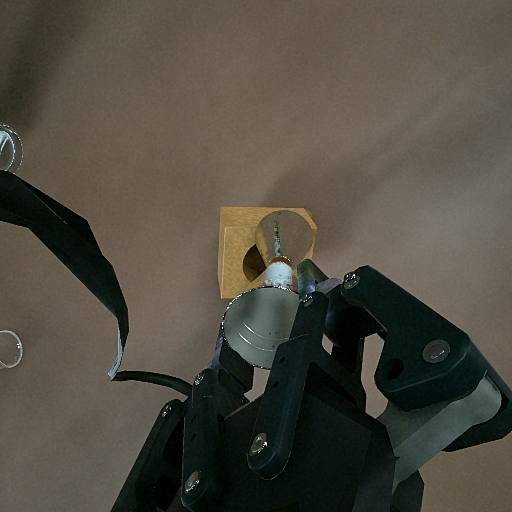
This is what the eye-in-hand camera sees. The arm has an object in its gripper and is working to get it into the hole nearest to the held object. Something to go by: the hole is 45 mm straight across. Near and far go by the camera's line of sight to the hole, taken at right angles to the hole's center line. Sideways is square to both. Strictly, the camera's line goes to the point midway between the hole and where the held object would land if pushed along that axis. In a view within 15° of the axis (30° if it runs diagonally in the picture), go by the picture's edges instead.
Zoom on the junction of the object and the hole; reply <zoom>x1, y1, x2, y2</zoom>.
<zoom>100, 100, 410, 410</zoom>
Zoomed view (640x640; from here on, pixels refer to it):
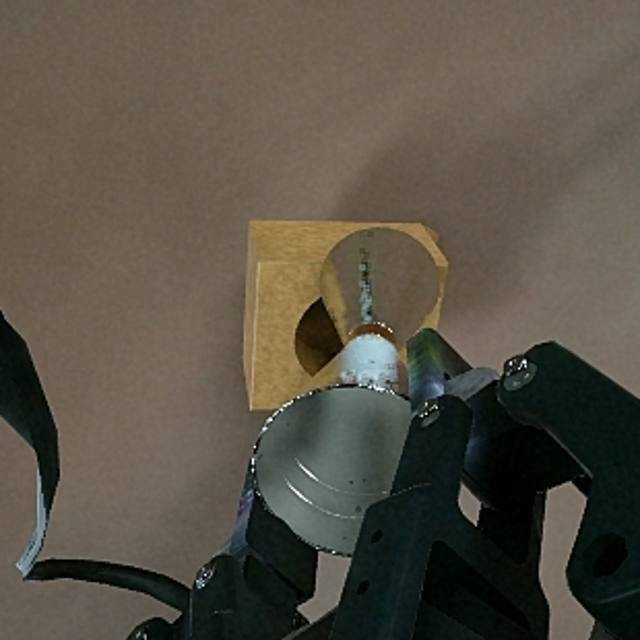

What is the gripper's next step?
Swing the object's back end 12.7° to the right and 10.7° further from the camera, pivoting on its leading end. Shift the object 17 mm to the left and 21 mm further from the camera. Then slide it straight in.
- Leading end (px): [379, 284]
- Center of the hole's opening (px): [352, 338]
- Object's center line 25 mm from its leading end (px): [375, 313]
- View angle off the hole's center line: 33.1°
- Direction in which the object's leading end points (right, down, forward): [0.11, -0.42, 0.90]
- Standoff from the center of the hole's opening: 7 mm
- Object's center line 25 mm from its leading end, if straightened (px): [396, 318]
